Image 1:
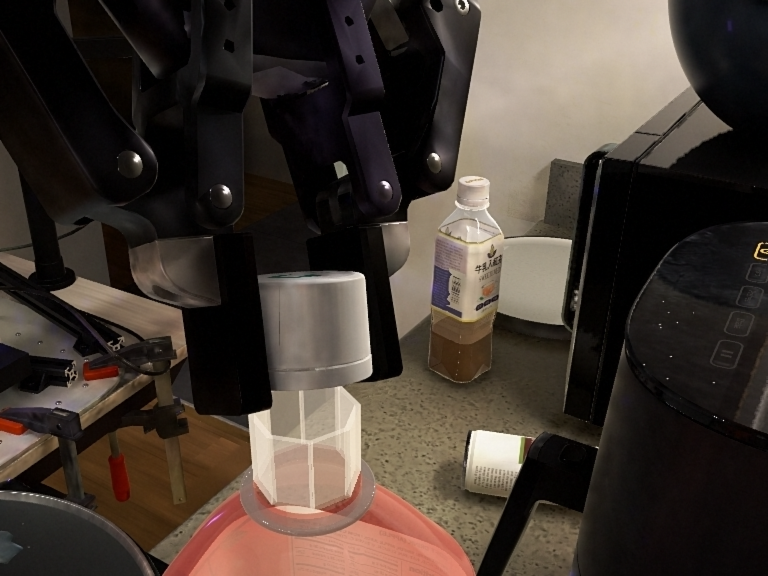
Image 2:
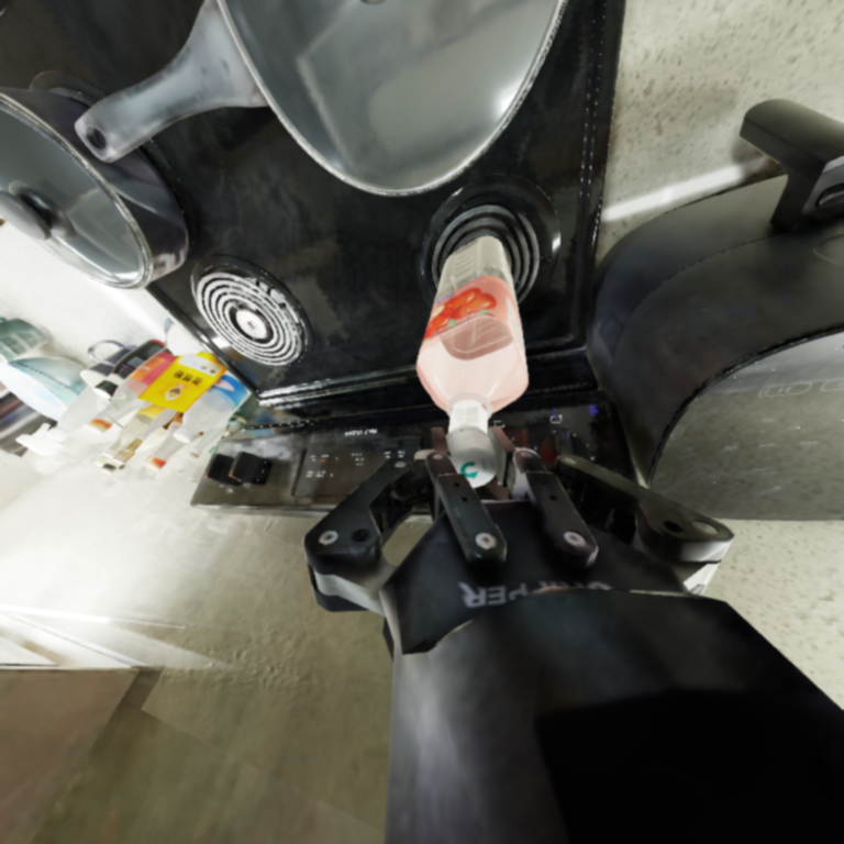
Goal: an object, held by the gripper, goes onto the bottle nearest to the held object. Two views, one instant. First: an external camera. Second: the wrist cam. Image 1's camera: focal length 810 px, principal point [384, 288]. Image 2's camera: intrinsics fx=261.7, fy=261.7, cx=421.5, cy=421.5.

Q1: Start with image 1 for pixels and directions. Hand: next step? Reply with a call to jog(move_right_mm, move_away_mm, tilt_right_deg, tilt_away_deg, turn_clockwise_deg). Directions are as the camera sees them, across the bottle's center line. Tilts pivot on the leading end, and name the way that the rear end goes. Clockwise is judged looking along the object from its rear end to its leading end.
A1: jog(0.1, 0.2, 2, -22, 0)
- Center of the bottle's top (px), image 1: [304, 409]
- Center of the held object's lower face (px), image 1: [303, 376]
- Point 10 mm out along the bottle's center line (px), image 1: [303, 373]
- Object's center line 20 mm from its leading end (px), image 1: [298, 289]
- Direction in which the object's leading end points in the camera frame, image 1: [0.05, 0.99, 0.10]
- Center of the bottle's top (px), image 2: [466, 434]
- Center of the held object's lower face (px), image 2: [465, 445]
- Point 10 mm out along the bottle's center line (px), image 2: [466, 446]
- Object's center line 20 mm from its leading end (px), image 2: [471, 465]
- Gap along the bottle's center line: 9.4 mm
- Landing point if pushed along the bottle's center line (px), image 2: [466, 434]
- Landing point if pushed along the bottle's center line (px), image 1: [304, 410]
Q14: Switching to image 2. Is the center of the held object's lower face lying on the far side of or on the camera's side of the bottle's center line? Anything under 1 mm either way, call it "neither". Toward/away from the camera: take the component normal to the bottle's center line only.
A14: neither
